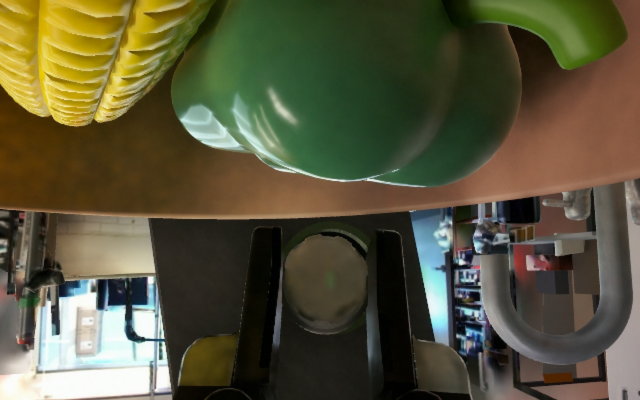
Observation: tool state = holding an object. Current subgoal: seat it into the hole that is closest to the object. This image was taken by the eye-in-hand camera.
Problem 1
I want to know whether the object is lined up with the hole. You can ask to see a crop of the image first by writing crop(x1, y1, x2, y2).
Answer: crop(240, 190, 430, 380)
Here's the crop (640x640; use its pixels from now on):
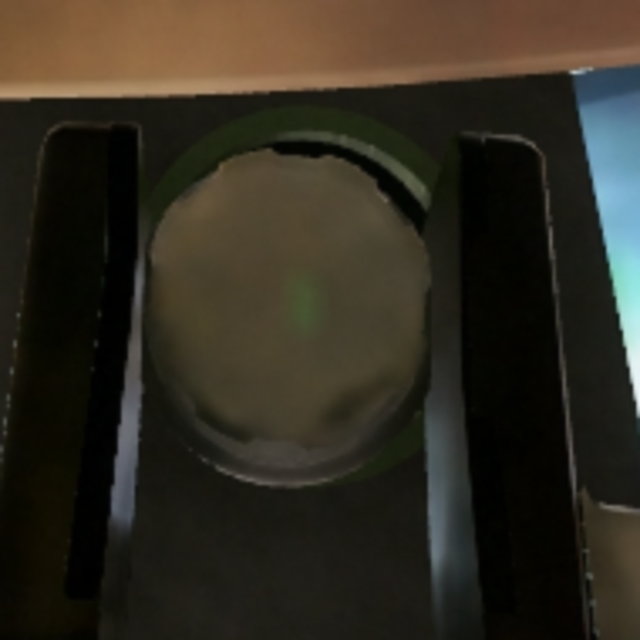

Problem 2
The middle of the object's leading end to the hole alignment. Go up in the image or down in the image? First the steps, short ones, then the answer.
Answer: Leading end at [285, 322], hole at [308, 293]
Gap along the axis ≈ 9.1 mm
Pushed straight in, it lands at [284, 316]
Its miss has a component of 23.3 px down in the image
Scale that way ≈ 11.66 px/mm
Offset = 23.3 / 11.66 = 2.0 mm
=> up

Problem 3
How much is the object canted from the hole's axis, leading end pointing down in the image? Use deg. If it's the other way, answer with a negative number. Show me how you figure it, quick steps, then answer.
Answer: Leading end at [285, 322]
20 mm back along its center line: [285, 307]
If it were straight, that would be at [288, 338]
The difference has a component of 31.1 px up in the image
At about 14.57 px/mm, that's 31.1 / 14.57 = 2.1 mm
Its tail end leans asin(2.1 / 20) = 6° that way, so its leading end points down in the image
=> 6

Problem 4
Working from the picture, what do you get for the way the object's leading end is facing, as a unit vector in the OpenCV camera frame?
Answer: [0.01, 0.22, 0.97]
